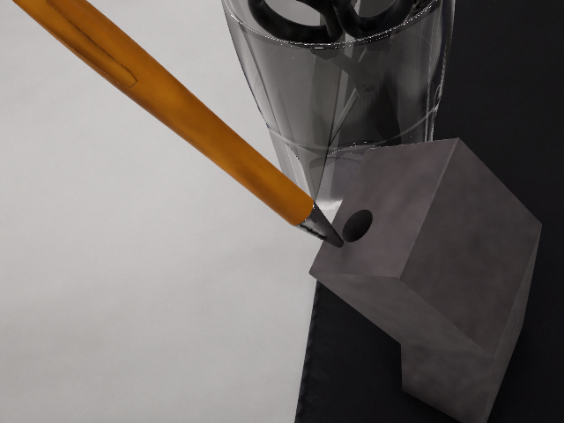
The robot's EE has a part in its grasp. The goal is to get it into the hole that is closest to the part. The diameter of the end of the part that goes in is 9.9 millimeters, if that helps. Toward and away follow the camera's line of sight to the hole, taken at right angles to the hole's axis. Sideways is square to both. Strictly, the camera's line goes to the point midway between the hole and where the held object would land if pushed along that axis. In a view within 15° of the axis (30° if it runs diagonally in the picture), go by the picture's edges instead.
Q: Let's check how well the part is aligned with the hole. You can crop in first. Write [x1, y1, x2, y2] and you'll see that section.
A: [250, 170, 390, 310]
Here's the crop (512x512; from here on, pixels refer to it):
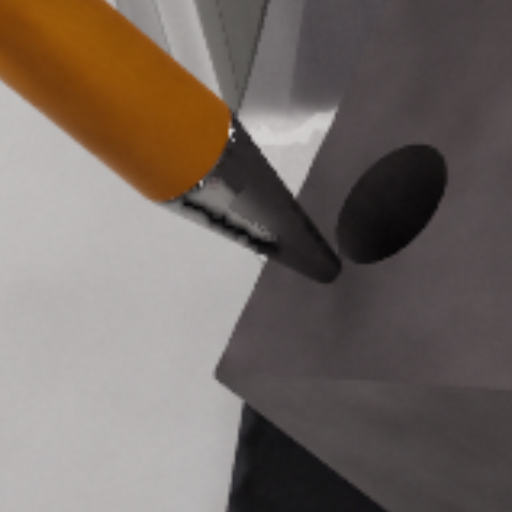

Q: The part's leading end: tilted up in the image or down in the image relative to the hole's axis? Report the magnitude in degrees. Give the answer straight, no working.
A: 0 deg

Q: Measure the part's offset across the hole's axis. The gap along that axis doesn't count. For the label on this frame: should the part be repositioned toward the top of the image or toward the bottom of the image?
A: Top

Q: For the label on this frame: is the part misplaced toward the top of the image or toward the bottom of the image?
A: Bottom

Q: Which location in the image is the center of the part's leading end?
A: [332, 273]

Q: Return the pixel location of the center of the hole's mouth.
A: [390, 203]

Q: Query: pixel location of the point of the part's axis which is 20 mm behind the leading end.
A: [169, 138]

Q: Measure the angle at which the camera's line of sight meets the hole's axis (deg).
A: 55

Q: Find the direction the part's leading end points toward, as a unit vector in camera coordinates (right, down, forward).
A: [0.67, 0.55, 0.49]

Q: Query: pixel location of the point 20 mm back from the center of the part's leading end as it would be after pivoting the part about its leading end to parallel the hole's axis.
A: [169, 140]

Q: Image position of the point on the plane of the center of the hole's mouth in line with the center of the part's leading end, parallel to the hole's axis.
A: [346, 284]
